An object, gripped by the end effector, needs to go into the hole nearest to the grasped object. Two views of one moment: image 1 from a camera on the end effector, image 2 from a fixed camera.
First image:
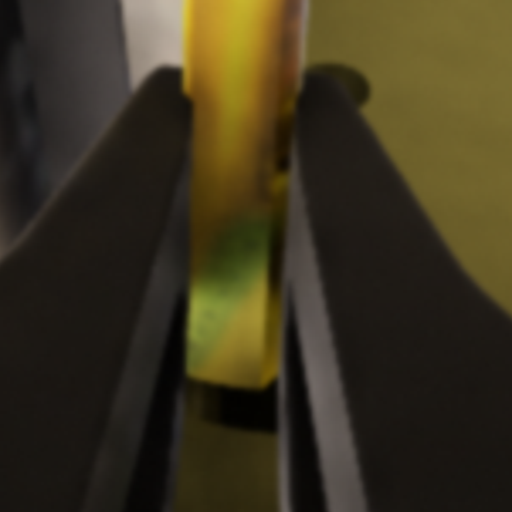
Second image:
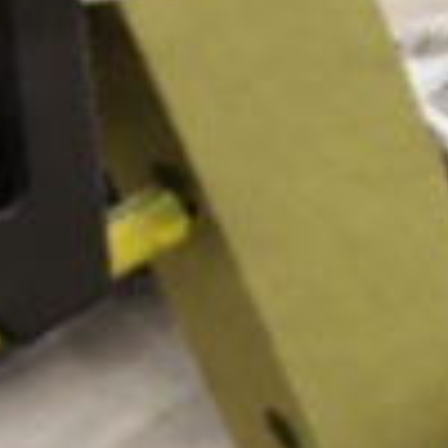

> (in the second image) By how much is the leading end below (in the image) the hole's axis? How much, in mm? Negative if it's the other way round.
1.8

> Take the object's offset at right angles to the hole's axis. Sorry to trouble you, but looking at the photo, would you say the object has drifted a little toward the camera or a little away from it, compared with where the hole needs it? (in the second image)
toward

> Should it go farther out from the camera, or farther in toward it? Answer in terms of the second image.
Farther out from the camera, 1.4 mm.

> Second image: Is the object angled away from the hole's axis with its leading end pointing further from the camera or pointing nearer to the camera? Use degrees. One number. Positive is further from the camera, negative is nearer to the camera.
0
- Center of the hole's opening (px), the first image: [251, 392]
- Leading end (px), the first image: [232, 360]
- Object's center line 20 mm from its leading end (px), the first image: [238, 187]
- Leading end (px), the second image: [174, 208]
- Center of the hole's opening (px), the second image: [175, 190]
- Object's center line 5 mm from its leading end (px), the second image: [141, 226]
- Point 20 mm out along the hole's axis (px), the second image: [45, 268]
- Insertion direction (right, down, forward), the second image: [0.84, -0.48, 0.26]
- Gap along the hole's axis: 2.0 mm
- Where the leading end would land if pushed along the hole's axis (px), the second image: [186, 200]
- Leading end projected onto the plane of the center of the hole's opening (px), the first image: [231, 376]

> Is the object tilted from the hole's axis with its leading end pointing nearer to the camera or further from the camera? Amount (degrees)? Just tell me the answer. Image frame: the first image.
Further, 1°
